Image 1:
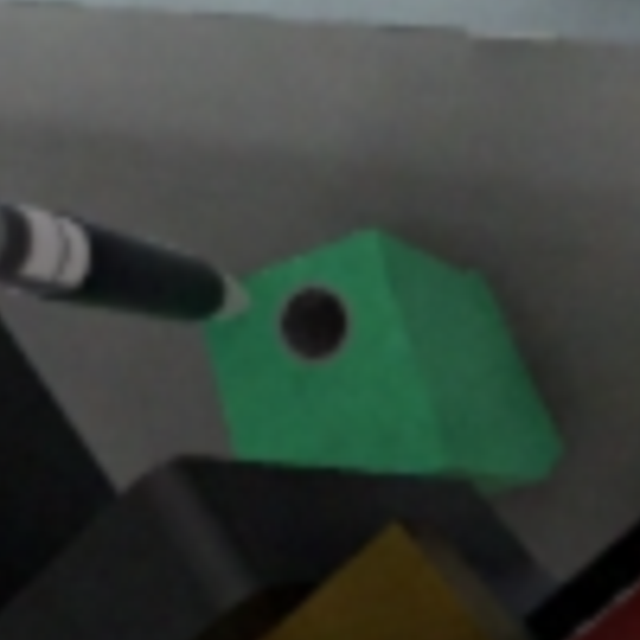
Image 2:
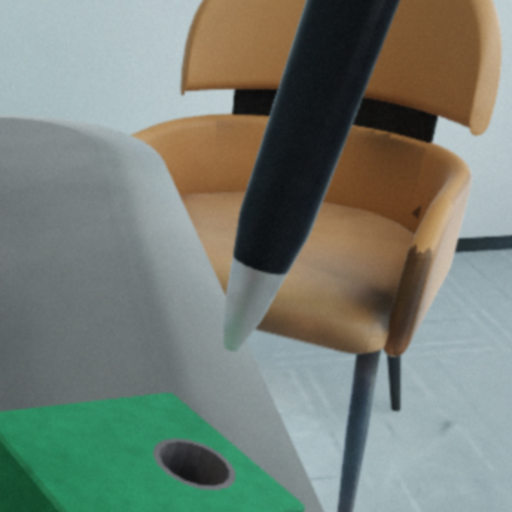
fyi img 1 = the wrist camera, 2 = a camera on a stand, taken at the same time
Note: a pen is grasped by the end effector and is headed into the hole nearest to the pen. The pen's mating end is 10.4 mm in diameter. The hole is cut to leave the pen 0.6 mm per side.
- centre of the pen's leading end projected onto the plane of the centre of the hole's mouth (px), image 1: (296, 318)
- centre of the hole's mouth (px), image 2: (194, 463)
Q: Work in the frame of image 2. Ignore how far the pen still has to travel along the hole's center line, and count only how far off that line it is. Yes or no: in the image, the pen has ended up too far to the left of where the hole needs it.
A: Yes
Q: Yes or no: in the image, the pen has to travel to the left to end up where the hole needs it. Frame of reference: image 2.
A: No
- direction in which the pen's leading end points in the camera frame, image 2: [-0.25, 0.86, 0.44]
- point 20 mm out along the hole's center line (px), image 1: (260, 306)
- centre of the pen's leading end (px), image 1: (244, 302)
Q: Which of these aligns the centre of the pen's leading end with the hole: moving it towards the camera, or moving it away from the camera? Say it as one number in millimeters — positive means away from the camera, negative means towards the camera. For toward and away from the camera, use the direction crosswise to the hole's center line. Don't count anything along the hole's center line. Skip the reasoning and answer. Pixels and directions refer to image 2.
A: -3
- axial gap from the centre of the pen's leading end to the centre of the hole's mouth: 19 mm
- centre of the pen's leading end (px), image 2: (230, 348)
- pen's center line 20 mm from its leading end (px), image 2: (274, 223)
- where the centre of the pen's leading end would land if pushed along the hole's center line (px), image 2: (191, 451)
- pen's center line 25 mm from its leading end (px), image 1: (165, 283)
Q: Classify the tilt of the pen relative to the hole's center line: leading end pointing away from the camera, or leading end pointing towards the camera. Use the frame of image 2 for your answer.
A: away
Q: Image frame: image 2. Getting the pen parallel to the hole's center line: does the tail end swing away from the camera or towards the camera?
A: away
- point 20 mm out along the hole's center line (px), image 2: (236, 353)
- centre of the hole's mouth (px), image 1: (313, 323)
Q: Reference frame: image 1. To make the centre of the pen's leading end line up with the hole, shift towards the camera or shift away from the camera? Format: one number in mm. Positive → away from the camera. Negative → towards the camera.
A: -3
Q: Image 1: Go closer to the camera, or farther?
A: Closer.
